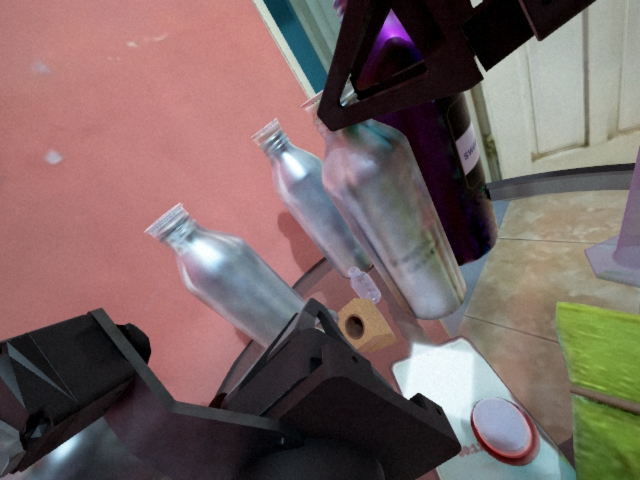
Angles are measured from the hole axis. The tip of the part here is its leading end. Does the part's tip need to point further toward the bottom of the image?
No

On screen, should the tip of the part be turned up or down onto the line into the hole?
up

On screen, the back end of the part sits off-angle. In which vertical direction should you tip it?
Down

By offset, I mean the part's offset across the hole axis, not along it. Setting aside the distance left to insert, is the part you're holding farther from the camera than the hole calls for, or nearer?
Nearer

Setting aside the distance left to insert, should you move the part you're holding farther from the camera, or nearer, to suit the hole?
Farther

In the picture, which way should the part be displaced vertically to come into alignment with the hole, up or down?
Down

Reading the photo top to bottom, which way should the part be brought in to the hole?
Toward the bottom
